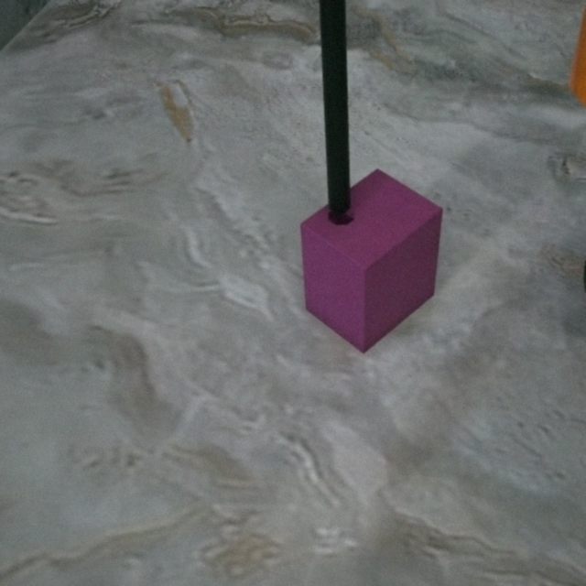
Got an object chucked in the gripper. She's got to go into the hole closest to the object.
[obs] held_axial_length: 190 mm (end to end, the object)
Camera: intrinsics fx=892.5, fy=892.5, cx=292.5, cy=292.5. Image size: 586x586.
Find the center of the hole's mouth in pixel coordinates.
[341, 215]
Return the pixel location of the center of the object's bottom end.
[339, 208]
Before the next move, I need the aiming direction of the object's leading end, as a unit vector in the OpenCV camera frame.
[0.06, 0.75, 0.66]
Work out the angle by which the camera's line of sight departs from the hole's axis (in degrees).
45.7
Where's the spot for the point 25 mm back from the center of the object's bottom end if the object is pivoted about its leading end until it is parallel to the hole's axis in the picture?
[338, 155]
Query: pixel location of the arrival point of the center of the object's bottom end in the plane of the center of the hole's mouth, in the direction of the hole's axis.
[339, 212]
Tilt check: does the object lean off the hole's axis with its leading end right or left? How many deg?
0.9° right
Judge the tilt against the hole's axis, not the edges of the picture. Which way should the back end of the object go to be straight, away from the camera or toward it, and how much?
Toward the camera, 7.6 degrees.
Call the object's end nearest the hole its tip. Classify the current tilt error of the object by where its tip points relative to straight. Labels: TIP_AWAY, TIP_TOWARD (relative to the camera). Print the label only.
TIP_TOWARD
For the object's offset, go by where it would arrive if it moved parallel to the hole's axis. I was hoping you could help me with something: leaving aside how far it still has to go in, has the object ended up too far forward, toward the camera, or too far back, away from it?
back
